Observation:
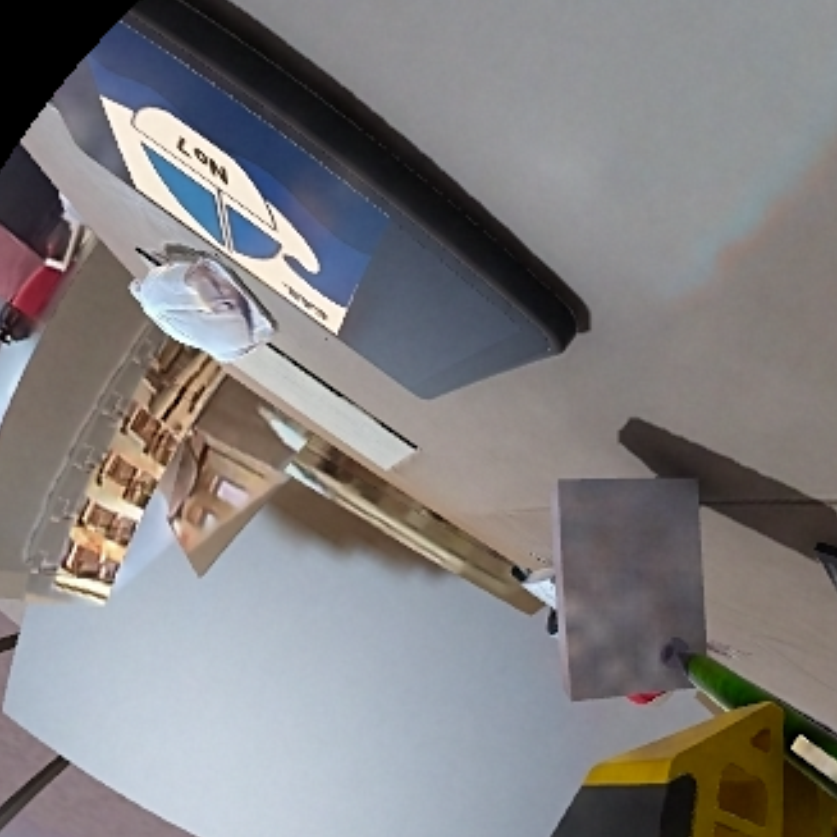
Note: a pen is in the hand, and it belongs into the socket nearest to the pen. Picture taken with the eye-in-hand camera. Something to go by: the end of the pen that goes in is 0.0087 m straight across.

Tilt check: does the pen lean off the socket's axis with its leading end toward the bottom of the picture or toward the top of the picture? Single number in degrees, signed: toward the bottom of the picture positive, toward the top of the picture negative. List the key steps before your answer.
Leading end at (679, 654)
50 mm back along its center line: (740, 698)
If it were straight, that would be at (740, 673)
The difference has a component of 23.7 px toward the bottom of the picture
At about 3.98 px/mm, that's 23.7 / 3.98 = 6.0 mm
Its tail end leans asin(6.0 / 50) = 7° that way, so its leading end points toward the top of the picture
So: -7
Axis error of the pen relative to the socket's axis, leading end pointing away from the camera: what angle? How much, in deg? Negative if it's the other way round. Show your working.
If it were straight, the pen would be seen about 19° from end-on
It's seen about 22° from end-on
Its tail end leans 22 - 19 = 3° further from the camera, so its leading end points nearer to the camera
So: -3
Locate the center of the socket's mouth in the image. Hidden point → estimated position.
(674, 653)
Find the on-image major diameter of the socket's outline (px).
32 px
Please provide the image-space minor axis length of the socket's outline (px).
30 px
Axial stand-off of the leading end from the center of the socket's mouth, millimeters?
Can't tell exactly from this far: roughly 0 to 10 mm. A closer look would help.
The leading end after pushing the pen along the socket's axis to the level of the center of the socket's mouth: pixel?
(674, 652)
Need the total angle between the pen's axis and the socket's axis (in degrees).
7°
